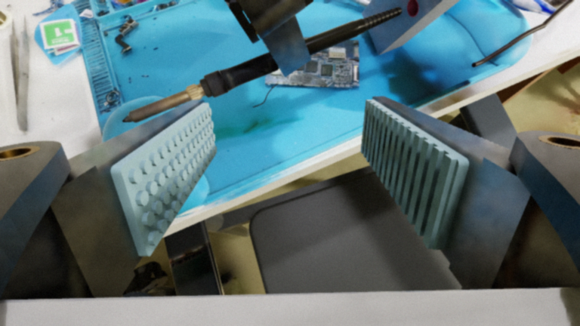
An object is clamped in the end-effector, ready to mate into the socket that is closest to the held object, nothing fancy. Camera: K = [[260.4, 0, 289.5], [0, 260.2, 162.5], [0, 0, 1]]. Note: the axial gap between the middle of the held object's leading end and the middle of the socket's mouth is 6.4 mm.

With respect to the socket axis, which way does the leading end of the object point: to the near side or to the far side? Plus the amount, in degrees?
0°

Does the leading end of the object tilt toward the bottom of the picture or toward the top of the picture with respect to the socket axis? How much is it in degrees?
Up, 1°

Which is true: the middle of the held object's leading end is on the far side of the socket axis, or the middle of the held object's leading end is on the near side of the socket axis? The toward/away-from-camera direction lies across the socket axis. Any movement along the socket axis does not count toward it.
Far side

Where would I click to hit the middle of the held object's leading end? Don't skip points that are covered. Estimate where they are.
[399, 10]

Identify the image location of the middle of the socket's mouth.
[412, 8]

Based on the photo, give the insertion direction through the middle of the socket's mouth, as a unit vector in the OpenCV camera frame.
[0.90, -0.40, 0.14]

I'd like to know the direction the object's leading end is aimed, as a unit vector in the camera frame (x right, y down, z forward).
[0.90, -0.42, 0.13]

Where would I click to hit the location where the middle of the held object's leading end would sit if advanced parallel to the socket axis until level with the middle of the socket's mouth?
[406, 8]

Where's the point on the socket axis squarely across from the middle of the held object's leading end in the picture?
[406, 10]
